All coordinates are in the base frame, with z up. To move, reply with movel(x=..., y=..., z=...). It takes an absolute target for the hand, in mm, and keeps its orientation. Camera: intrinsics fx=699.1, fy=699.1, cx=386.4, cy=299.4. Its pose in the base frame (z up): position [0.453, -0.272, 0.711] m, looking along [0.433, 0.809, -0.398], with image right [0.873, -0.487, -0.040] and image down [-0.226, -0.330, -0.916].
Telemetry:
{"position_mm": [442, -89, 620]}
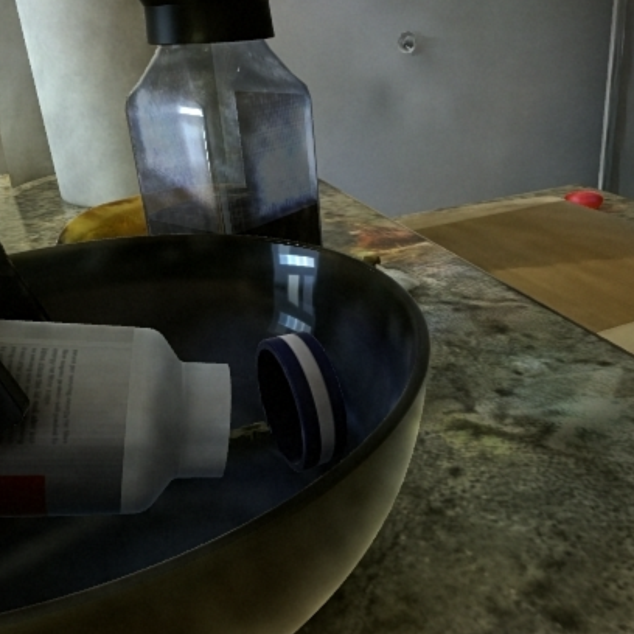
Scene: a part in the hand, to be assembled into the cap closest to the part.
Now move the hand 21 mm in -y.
movel(x=442, y=-110, z=620)
